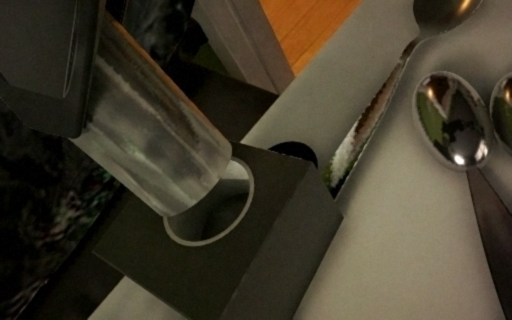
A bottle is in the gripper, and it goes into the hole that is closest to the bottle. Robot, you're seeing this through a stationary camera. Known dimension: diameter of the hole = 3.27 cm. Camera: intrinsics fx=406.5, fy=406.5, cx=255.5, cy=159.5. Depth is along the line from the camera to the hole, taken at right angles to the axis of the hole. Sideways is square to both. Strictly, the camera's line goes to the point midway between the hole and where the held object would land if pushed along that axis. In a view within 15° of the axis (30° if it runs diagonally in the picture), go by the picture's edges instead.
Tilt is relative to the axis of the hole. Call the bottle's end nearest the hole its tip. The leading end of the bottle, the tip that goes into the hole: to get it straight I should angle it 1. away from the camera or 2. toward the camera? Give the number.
1

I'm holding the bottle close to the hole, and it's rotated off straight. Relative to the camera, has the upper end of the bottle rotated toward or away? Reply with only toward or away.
away

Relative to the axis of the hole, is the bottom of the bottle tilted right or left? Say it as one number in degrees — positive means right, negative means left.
2

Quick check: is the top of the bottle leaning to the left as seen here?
Yes.
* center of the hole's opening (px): [207, 197]
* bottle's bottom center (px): [192, 175]
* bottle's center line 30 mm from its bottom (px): [124, 110]
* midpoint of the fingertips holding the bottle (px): [70, 104]
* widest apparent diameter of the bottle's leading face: 100 px
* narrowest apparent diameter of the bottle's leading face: 41 px
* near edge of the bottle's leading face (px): [208, 192]
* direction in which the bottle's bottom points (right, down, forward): [0.59, 0.65, 0.48]
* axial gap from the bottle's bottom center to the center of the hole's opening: 12.2 mm
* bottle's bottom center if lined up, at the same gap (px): [188, 178]
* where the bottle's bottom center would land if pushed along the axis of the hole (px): [211, 195]
